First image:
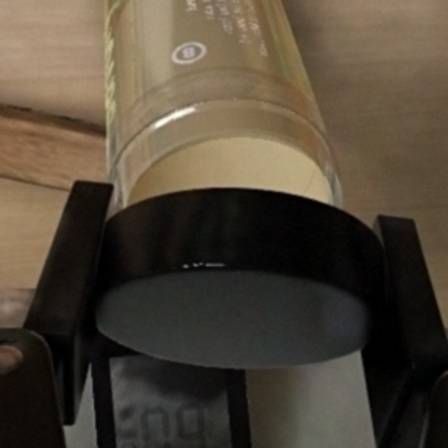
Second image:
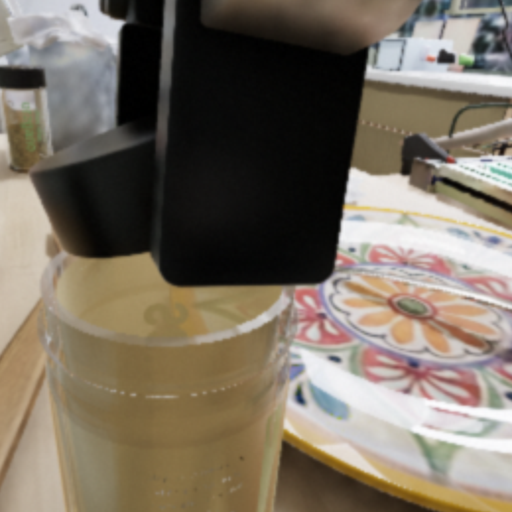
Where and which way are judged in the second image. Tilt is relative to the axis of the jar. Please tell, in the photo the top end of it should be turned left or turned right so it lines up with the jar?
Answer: right
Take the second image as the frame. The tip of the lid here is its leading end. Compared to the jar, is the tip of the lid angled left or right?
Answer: Right.
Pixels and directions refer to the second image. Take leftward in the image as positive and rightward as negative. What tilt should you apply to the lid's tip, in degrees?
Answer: 20.1°
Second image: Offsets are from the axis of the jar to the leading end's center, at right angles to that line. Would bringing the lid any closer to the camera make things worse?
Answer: No
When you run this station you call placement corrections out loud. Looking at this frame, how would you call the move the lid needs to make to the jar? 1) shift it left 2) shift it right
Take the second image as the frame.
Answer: 1
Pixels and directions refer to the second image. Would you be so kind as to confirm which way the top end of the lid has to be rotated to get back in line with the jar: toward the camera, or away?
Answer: Toward
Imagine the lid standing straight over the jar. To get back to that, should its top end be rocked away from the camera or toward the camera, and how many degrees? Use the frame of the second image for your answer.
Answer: Toward the camera, 3.3 degrees.
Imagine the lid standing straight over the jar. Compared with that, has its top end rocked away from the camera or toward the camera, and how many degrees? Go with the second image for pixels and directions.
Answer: Away from the camera, 3.3 degrees.
